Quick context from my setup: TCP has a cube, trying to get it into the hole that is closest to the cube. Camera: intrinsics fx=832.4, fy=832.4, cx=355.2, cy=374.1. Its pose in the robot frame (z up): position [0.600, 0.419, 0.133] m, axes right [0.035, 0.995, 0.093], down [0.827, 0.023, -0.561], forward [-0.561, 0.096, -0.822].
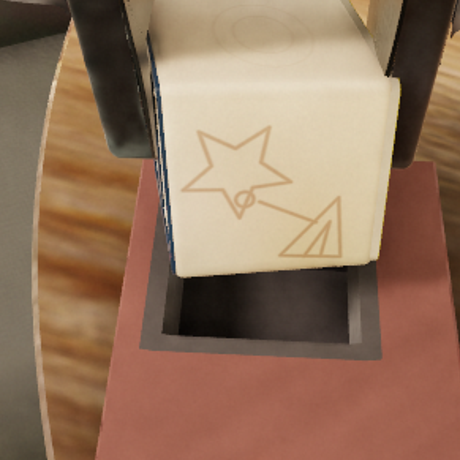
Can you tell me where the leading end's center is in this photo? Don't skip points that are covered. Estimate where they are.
[260, 217]
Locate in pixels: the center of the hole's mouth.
[265, 265]
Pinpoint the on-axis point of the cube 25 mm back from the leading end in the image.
[262, 67]
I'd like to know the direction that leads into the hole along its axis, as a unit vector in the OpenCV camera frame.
[-0.09, 0.56, 0.82]
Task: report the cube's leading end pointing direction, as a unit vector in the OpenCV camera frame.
[-0.09, 0.71, 0.70]
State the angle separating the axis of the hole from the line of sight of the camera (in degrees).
42 deg
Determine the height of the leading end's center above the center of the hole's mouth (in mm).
9.9 mm
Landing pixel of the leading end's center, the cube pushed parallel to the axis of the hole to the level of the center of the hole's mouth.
[260, 259]
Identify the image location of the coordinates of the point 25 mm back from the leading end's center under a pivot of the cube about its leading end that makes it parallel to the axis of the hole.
[260, 86]
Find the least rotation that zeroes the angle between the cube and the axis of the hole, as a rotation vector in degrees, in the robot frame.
[0, 11, 0]
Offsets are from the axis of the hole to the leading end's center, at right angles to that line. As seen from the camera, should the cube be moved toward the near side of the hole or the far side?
near
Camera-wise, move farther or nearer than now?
Nearer
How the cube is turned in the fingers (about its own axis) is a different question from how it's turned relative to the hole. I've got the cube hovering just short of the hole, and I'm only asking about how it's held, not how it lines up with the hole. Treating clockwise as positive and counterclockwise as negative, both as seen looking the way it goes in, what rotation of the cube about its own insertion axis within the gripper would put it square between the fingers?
11°
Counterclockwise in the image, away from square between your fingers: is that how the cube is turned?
Yes
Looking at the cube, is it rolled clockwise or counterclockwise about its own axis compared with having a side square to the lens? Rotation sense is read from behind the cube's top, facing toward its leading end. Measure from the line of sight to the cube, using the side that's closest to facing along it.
counterclockwise
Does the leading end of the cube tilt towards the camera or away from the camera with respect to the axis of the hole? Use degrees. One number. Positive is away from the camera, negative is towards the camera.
-11
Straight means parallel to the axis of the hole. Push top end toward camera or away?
toward
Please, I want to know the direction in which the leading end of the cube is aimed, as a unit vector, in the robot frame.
[0.19, 0.00, -0.98]
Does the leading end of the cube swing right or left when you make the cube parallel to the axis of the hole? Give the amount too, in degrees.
0 deg
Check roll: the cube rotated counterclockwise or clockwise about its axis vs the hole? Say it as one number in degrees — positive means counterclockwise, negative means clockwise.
+12
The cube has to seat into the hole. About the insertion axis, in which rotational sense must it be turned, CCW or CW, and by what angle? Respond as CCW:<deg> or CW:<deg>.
CW:12
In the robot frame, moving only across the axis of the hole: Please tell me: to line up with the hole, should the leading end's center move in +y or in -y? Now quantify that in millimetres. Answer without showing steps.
+y, 0.8 mm
